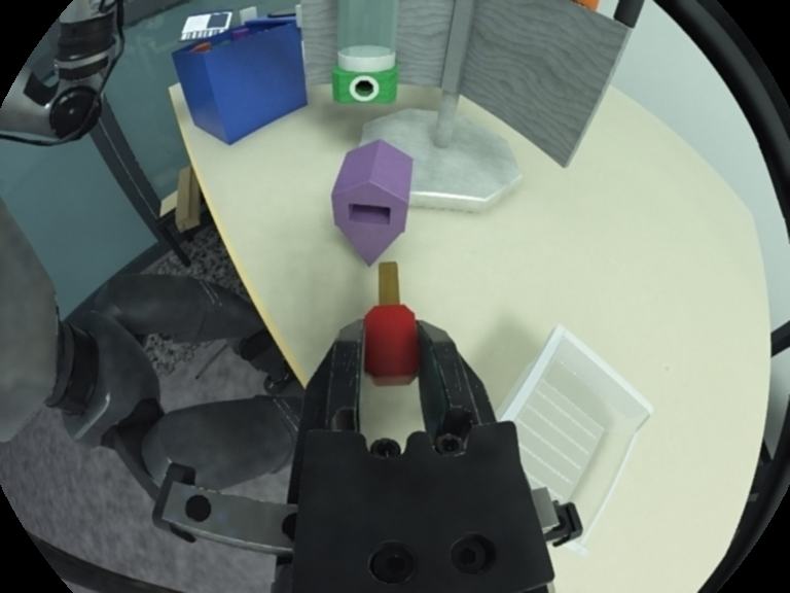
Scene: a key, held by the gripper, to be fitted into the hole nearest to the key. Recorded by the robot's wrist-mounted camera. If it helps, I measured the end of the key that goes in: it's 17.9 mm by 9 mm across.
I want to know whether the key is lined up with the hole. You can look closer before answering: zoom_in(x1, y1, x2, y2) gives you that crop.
zoom_in(270, 130, 550, 410)
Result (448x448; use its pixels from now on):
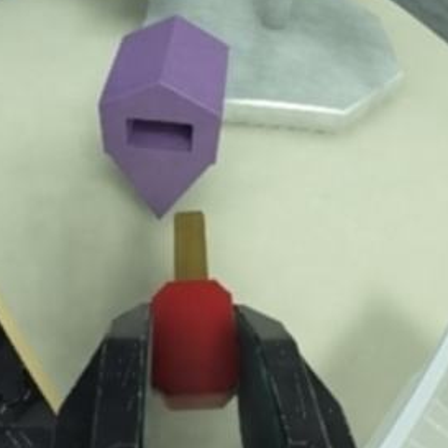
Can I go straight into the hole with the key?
No. Swing the key's back end 6 deg left and 11 deg farther from the camera, pivoting on its leading end. Twist it 6 deg clockwise, as seen from its back end. Shift the key 14 mm left and 4 mm farther from the camera. Then slide it straight in.
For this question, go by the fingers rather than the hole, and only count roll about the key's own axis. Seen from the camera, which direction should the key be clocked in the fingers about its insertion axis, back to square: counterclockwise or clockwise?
clockwise
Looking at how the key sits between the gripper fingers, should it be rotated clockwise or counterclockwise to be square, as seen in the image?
Clockwise
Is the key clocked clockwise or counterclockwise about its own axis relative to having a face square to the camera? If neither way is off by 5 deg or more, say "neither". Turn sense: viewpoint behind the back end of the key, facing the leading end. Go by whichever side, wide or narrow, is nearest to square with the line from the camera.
neither
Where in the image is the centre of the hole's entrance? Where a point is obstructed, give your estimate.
(159, 135)
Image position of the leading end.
(189, 212)
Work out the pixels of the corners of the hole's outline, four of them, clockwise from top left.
(125, 117), (193, 124), (191, 152), (127, 146)
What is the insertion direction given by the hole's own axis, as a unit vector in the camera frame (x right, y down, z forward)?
[0.10, -0.87, 0.49]
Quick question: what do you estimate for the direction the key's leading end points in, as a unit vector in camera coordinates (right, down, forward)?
[-0.04, -0.77, 0.64]
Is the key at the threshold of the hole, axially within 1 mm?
no
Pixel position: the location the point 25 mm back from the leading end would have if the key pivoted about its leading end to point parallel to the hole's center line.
(179, 287)
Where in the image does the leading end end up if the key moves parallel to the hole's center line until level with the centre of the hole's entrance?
(199, 134)
